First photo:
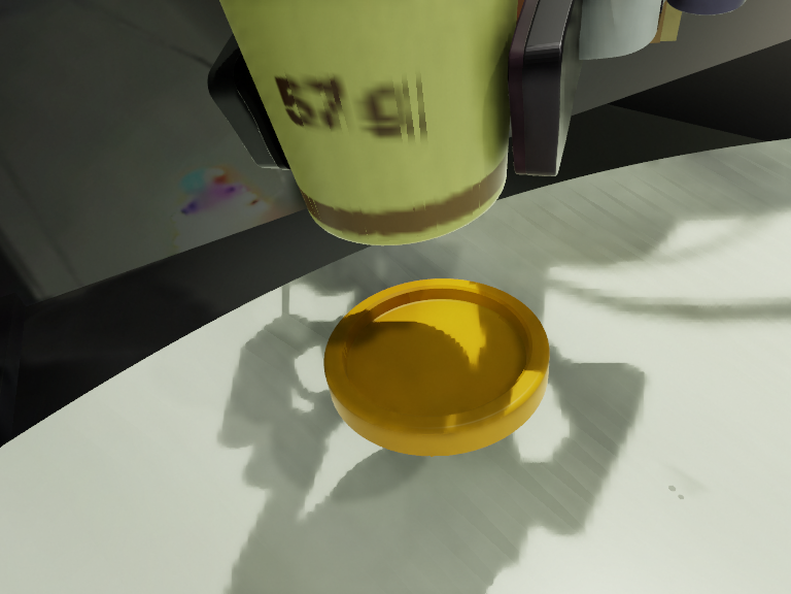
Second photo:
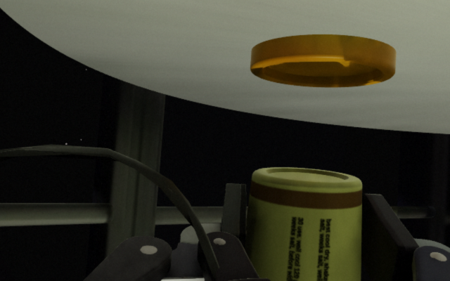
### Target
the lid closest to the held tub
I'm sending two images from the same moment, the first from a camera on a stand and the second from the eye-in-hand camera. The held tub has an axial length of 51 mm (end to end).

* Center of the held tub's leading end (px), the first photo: [405, 188]
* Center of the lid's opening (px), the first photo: [433, 341]
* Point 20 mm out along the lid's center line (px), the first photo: [425, 267]
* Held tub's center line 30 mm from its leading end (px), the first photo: [377, 15]
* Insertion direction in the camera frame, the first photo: [0.13, 0.80, 0.59]
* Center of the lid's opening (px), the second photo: [320, 74]
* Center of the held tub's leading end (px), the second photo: [306, 173]
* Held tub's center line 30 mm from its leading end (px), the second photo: [300, 258]
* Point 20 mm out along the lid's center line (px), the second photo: [317, 130]
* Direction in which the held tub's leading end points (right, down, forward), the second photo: [0.05, -1.00, -0.07]
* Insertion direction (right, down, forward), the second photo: [0.07, -1.00, 0.06]
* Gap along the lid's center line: 36 mm
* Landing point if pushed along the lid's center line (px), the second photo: [312, 72]
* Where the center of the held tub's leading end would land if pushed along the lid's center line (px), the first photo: [423, 330]
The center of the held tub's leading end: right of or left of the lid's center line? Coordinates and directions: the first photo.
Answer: Left
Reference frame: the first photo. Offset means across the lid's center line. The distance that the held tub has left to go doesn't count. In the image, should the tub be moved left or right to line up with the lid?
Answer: Right
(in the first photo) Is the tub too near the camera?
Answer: No
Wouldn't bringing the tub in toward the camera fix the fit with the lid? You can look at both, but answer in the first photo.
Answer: Yes
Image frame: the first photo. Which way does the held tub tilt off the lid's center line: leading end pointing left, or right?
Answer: Right
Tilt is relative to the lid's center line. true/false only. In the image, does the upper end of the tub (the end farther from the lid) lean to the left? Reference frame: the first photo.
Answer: true
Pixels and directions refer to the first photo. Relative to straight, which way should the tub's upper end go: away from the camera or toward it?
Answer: Its upper end should go away from the camera.
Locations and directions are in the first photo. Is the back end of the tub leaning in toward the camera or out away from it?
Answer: toward
